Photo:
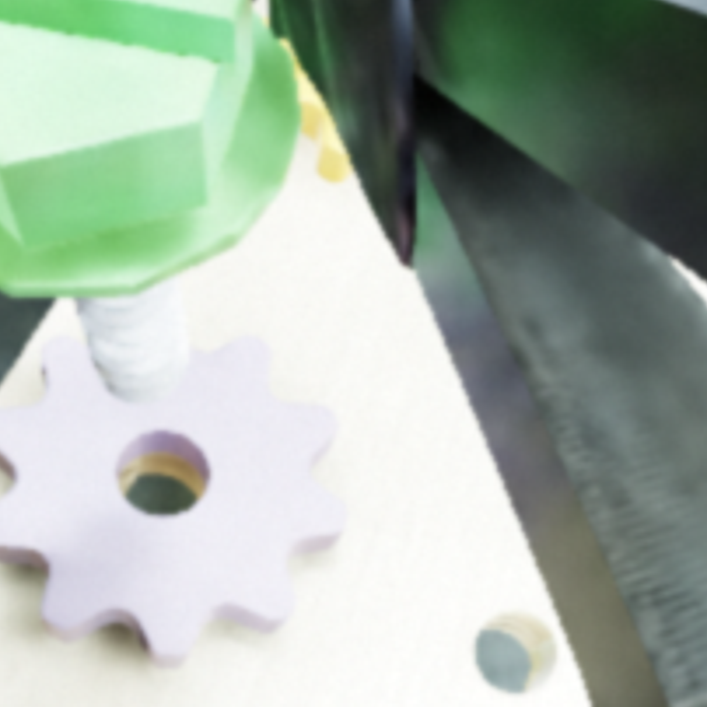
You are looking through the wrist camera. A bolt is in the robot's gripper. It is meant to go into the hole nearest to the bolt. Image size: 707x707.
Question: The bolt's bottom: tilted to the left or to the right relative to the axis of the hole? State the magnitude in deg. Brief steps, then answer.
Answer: Bottom at [142, 362]
50 mm back along its center line: [84, 99]
If it were straight, that would be at [163, 73]
The difference has a component of 74.3 px to the left
At about 12.66 px/mm, that's 74.3 / 12.66 = 5.9 mm
Its top leans asin(5.9 / 50) = 7° that way, so its bottom points to the right
So: 7 degrees right
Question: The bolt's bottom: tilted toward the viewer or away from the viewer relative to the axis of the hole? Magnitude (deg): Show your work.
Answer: Bottom at [142, 362]
50 mm back along its center line: [84, 99]
If it were straight, that would be at [163, 73]
The difference has a component of 30.0 px toward the viewer
At about 9.62 px/mm, that's 30.0 / 9.62 = 3.1 mm
Its top leans asin(3.1 / 50) = 4° that way, so its bottom points away from the viewer
So: 4 degrees away
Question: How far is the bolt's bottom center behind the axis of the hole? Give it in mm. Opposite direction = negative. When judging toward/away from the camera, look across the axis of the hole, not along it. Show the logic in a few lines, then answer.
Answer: Bottom at [142, 362], hole at [162, 472]
Gap along the axis ≈ 35.3 mm
Pushed straight in, it lands at [134, 473]
Its miss has a component of 4.0 px toward the viewer
Scale that way ≈ 6.45 px/mm
Offset = 4.0 / 6.45 = 0.6 mm
So: -0.6
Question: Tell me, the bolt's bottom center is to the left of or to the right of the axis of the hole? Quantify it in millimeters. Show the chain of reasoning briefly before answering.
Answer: Bottom at [142, 362], hole at [162, 472]
Gap along the axis ≈ 35.3 mm
Pushed straight in, it lands at [134, 473]
Its miss has a component of 28.4 px to the left
Scale that way ≈ 7.06 px/mm
Offset = 28.4 / 7.06 = 4.0 mm
So: 4.0 mm left
